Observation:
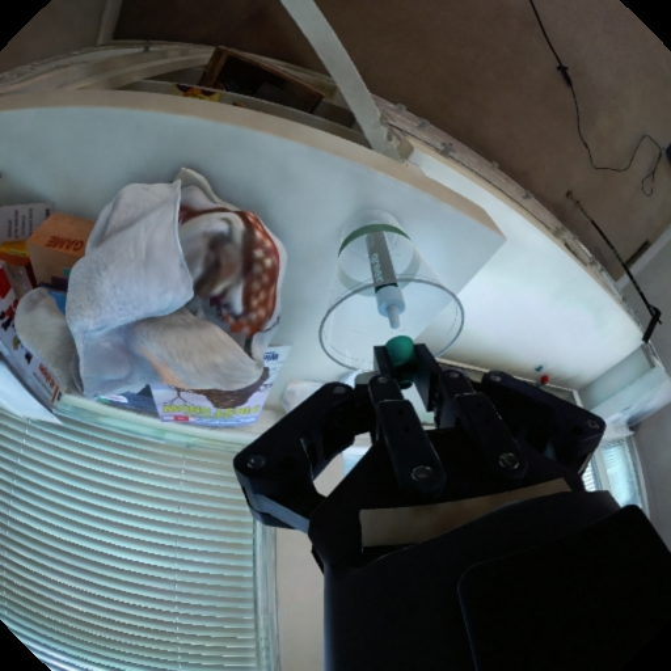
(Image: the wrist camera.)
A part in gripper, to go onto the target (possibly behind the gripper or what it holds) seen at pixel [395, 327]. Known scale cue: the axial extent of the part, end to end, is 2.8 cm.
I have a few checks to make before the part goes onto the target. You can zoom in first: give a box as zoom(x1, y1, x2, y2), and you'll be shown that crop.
zoom(320, 280, 460, 420)
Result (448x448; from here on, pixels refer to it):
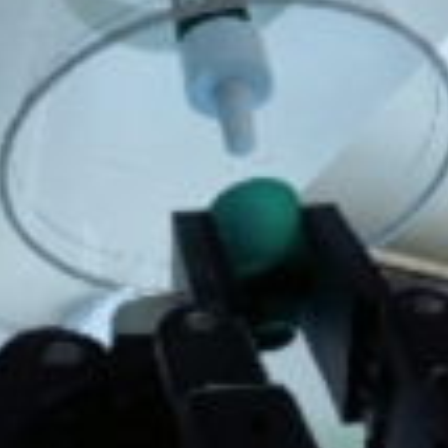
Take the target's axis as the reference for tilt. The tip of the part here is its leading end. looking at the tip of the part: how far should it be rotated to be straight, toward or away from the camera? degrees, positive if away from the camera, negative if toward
-5°
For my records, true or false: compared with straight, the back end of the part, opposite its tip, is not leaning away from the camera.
True
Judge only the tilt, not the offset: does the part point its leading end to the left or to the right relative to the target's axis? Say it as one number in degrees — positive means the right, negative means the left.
3
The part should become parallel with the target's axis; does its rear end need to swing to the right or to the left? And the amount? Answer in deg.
right, 3 degrees
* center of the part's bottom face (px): (252, 208)
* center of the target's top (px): (243, 153)
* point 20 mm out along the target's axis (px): (261, 241)
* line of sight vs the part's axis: 50 degrees
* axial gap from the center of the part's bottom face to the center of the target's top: 0.0130 m
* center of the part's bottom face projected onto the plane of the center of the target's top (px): (240, 151)
